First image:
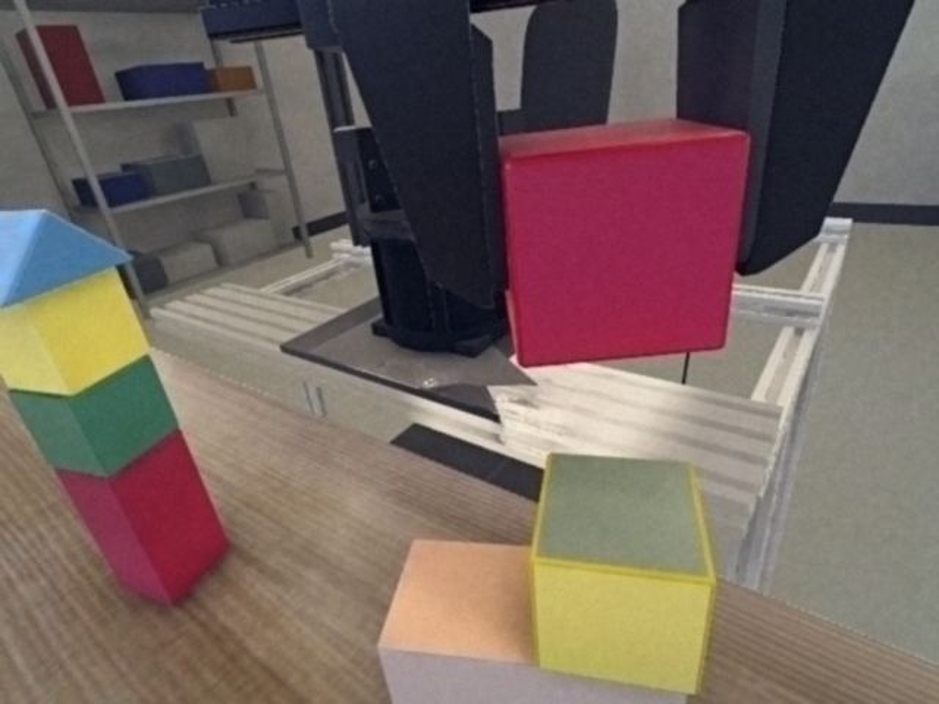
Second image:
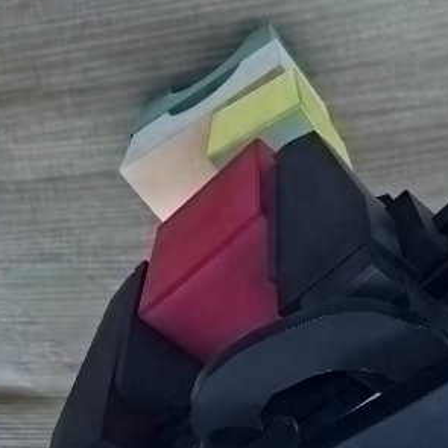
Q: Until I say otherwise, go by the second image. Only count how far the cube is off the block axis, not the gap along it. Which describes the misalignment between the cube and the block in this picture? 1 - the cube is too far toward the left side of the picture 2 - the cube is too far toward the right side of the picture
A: 1
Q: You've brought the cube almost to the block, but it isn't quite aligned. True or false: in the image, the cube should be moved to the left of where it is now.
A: False
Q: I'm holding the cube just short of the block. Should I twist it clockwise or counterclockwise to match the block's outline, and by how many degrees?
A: Clockwise, 14 degrees.
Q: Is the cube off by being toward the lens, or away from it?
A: Toward the lens, 5.7 mm.
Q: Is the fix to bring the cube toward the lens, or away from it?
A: Away from the lens, 5.7 mm.
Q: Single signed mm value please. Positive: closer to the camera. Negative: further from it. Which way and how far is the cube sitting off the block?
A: 5.7
